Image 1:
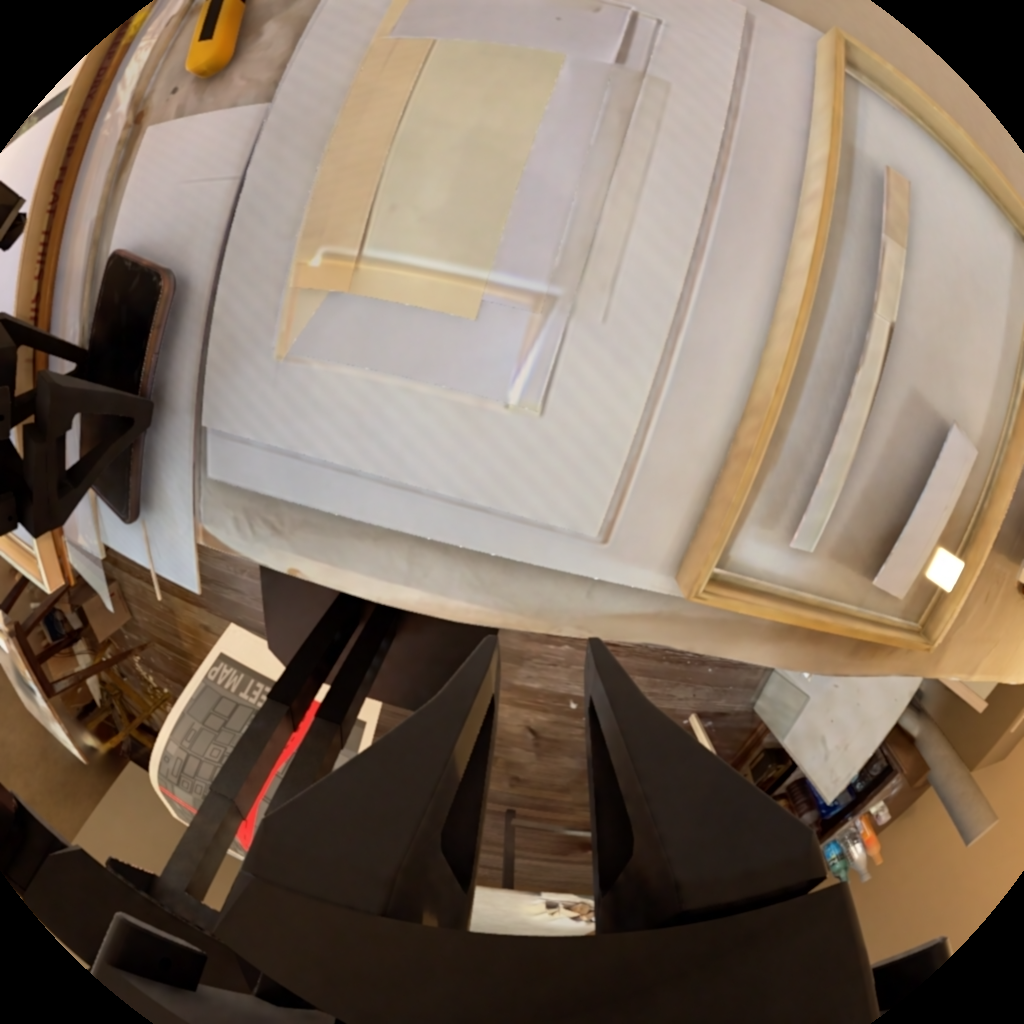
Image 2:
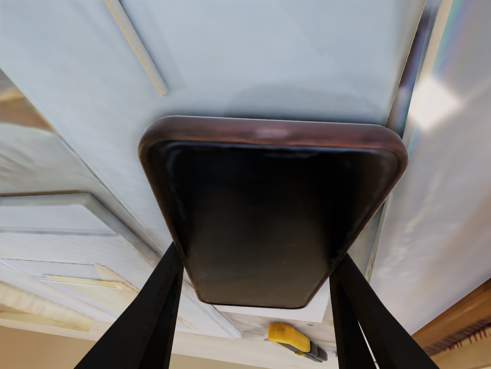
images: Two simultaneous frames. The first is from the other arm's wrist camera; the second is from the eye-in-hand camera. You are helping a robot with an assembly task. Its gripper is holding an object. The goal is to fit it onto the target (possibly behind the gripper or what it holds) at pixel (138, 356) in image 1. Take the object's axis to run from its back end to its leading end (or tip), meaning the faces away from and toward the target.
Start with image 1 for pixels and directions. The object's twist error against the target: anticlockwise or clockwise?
The twist error is clockwise.
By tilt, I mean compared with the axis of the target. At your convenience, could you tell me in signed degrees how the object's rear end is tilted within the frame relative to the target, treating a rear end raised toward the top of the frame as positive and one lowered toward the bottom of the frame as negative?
+1.8°
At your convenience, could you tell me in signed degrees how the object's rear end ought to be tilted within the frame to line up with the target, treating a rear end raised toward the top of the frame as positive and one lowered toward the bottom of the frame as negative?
-1.8°
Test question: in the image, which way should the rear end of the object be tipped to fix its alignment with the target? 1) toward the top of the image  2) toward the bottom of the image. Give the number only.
2
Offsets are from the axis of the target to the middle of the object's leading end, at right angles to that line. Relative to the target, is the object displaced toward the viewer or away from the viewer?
Away from the viewer
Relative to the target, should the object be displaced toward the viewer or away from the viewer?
Toward the viewer
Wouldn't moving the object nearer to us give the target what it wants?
Yes
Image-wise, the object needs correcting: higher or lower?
Higher
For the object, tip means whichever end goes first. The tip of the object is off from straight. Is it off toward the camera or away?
toward
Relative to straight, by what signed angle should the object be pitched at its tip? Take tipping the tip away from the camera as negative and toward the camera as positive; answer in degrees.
-5.1°
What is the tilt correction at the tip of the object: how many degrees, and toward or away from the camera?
5.1° away from the camera
